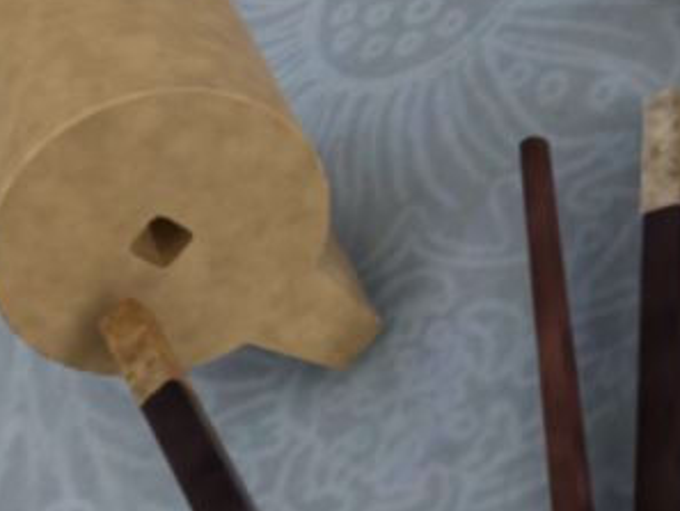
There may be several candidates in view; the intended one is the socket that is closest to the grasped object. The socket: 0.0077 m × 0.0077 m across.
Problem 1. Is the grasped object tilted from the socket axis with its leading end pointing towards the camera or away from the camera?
Away

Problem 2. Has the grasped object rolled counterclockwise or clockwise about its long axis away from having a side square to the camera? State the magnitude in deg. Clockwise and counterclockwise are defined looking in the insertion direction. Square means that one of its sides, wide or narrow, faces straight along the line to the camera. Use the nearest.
18° counterclockwise

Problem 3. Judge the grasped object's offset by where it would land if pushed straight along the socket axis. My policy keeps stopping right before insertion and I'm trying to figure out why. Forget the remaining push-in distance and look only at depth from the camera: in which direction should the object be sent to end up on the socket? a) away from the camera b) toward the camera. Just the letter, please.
b

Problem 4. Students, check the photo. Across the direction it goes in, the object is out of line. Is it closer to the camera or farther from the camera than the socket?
Farther

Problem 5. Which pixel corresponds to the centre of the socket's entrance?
(161, 242)

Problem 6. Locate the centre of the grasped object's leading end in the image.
(125, 318)

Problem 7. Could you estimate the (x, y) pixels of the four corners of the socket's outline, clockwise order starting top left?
(157, 212), (197, 234), (165, 270), (125, 250)

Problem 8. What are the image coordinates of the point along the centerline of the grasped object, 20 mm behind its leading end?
(165, 396)

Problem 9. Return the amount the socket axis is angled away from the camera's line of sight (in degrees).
38

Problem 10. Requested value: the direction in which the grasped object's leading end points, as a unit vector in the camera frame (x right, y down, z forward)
[-0.31, -0.49, 0.82]

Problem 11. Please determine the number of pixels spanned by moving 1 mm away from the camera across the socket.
5.3

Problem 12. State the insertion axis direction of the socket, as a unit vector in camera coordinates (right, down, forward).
[-0.24, -0.57, 0.78]

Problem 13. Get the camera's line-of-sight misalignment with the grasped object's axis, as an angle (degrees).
37

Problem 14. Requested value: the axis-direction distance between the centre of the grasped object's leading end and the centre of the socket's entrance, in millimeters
6.5

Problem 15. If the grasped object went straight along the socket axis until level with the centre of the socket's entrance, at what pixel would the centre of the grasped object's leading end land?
(116, 291)

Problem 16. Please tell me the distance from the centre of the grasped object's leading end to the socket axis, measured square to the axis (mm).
10.6
